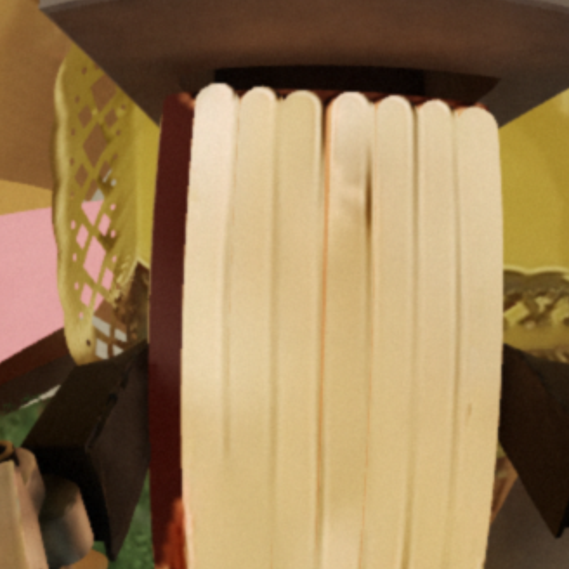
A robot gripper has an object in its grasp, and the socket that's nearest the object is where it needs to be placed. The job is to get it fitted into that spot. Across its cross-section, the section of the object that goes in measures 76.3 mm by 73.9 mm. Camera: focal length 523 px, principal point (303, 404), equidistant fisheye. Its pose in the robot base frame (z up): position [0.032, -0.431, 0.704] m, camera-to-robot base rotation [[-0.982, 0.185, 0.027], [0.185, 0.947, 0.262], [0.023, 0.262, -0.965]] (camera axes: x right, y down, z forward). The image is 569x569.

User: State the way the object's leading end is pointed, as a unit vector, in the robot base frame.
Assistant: [-0.19, -0.97, -0.16]

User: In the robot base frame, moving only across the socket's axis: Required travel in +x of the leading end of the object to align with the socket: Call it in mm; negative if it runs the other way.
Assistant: -4

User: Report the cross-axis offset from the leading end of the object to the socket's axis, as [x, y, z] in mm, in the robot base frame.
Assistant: [-3.9, 0.7, -7.5]

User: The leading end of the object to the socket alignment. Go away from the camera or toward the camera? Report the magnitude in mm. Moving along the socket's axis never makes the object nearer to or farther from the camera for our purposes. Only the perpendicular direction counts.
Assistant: away, 8 mm

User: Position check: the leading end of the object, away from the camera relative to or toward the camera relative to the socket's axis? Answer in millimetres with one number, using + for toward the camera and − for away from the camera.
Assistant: +8

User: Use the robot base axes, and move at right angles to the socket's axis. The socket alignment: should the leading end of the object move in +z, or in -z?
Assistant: -z

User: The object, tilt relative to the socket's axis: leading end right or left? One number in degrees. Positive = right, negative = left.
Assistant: +1

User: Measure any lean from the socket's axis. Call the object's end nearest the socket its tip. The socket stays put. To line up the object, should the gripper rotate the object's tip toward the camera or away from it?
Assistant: Rotate the tip 9° toward the camera.

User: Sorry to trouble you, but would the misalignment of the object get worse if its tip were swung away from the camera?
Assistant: Yes

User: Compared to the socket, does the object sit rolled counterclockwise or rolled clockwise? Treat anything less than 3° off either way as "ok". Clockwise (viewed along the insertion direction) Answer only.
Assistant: ok

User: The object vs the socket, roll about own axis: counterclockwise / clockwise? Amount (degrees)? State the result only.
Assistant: clockwise, 1°
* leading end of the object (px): (319, 145)
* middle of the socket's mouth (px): (330, 110)
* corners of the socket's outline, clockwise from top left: (171, 72), (506, 78), (426, 142), (215, 143)
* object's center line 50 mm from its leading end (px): (318, 322)
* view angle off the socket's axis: 73°
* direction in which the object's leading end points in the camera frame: [0.01, -0.99, -0.11]
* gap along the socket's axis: 13 mm
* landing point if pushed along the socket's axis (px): (318, 103)
